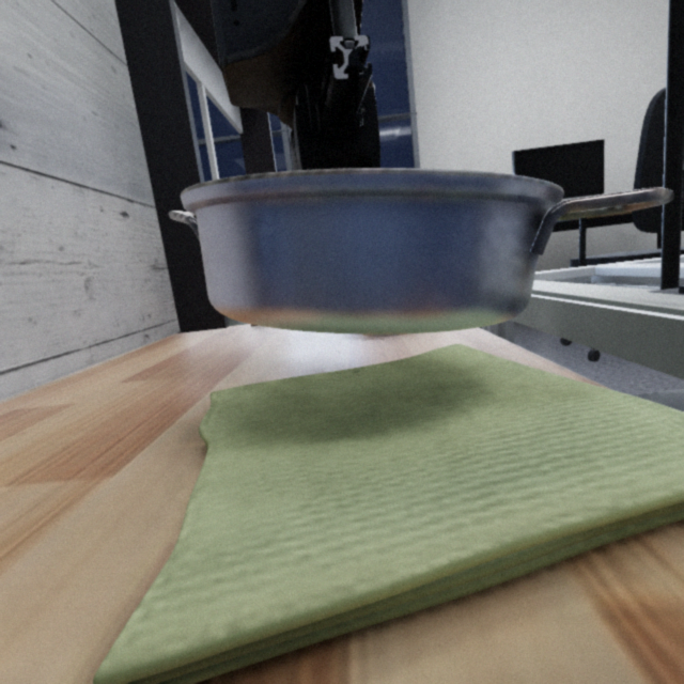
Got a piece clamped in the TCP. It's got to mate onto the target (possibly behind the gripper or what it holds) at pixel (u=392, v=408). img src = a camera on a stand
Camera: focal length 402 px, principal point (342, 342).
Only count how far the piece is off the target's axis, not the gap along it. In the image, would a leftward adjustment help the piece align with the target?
No

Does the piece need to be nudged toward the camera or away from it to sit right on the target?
Toward it

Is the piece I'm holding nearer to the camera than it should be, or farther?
It's farther than it should be.

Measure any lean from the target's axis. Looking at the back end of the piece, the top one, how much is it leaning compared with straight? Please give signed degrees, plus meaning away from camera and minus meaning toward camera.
-2°

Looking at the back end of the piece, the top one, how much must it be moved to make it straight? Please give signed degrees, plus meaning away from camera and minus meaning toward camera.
+2°

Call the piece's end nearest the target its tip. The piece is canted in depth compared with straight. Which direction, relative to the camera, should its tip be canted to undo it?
Toward the camera

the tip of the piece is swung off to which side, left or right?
left

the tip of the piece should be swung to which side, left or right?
right
